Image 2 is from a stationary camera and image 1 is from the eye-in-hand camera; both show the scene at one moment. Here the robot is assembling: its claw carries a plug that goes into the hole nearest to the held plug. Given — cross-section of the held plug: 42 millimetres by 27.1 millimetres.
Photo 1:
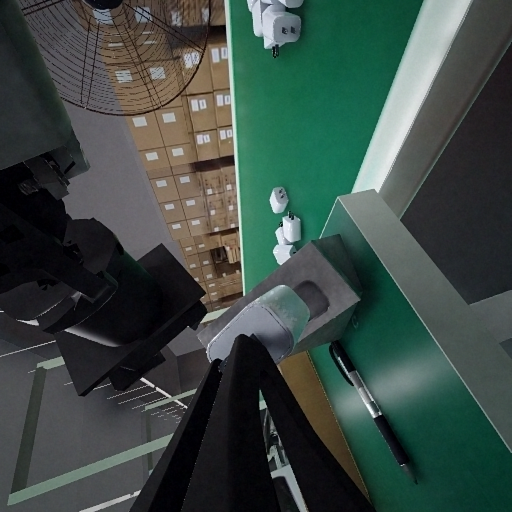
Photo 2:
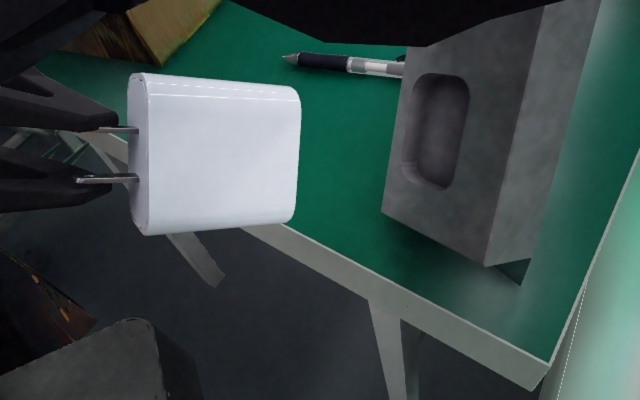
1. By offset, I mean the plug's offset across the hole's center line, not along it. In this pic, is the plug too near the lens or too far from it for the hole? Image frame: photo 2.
Too near
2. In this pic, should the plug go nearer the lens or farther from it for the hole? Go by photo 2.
Farther
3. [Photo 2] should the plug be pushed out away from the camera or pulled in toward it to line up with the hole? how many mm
pushed out away from the camera, 10 mm
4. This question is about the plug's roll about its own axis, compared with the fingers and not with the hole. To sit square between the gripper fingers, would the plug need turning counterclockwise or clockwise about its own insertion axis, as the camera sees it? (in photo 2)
Clockwise
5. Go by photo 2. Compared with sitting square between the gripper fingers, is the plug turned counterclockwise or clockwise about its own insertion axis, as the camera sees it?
Counterclockwise
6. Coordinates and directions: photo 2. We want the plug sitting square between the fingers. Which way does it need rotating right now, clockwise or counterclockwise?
It needs rotating clockwise, by 6°.
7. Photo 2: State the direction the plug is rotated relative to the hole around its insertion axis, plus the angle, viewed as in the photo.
counterclockwise, 5°
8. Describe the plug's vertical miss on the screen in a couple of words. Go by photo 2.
Too far down
